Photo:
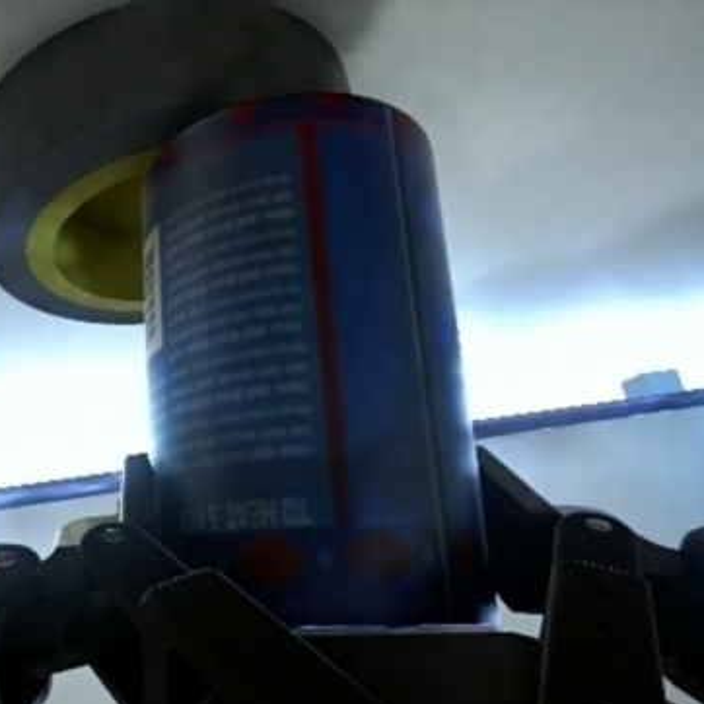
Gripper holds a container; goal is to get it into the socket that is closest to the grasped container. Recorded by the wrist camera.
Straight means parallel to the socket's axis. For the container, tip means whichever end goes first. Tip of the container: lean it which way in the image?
Left

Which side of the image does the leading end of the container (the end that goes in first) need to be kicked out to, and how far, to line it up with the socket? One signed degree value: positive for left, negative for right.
8°

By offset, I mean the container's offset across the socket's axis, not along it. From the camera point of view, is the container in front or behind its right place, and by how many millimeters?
In front, 29.7 mm

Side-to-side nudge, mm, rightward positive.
-31.5 mm
